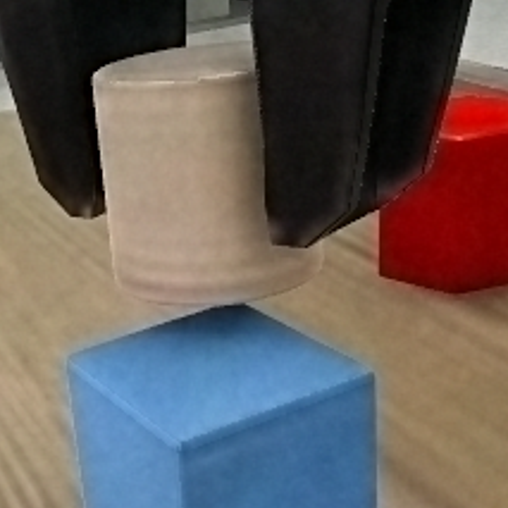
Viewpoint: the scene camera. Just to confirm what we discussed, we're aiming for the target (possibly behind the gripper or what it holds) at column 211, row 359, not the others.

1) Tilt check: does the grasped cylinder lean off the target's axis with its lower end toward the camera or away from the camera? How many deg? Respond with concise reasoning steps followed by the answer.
Lower end at (217, 271)
20 mm back along its center line: (206, 130)
If it were straight, that would be at (208, 132)
The difference has a component of 2.1 px away from the camera
At about 1.98 px/mm, that's 2.1 / 1.98 = 1.1 mm
Its back end leans asin(1.1 / 20) = 3° that way, so its lower end points toward the camera
Answer: Toward, 3°

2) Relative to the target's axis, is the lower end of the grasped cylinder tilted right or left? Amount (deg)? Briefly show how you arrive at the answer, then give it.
Lower end at (217, 271)
20 mm back along its center line: (206, 130)
If it were straight, that would be at (208, 132)
The difference has a component of 2.1 px left
At about 7.62 px/mm, that's 2.1 / 7.62 = 0.3 mm
Its back end leans asin(0.3 / 20) = 1° that way, so its lower end points right
Answer: Right, 1°

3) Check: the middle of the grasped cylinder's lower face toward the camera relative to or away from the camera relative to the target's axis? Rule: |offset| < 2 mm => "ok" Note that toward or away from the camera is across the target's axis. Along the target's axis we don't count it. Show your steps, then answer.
Lower end at (217, 271), target at (211, 359)
Gap along the axis ≈ 3.9 mm
Pushed straight on, it lands at (219, 297)
Its miss has a component of 61.3 px away from the camera
Scale that way ≈ 3.12 px/mm
Offset = 61.3 / 3.12 = 19.6 mm
Answer: Away
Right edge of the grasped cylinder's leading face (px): (322, 262)
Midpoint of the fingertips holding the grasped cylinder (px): (224, 215)
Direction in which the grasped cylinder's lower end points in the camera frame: [0.14, 0.92, 0.37]
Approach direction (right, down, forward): [0.13, 0.90, 0.42]
